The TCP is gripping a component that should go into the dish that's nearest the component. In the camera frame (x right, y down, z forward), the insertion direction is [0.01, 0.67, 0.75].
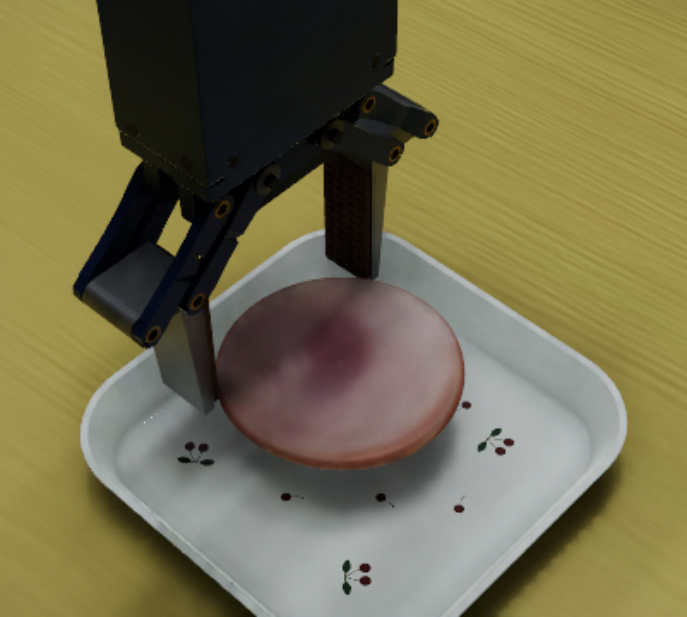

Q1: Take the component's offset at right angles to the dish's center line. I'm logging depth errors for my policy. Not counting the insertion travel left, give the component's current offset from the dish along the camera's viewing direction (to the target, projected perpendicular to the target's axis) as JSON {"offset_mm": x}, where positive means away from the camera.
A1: {"offset_mm": 16}
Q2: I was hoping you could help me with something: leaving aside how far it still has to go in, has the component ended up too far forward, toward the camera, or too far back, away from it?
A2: back
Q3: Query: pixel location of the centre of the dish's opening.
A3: (353, 419)
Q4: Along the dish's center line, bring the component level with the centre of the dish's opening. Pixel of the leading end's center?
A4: (340, 382)
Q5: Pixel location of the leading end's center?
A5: (340, 372)
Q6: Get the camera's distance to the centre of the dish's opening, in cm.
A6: 50.8 cm
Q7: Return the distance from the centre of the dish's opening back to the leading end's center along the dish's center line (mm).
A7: 5 mm
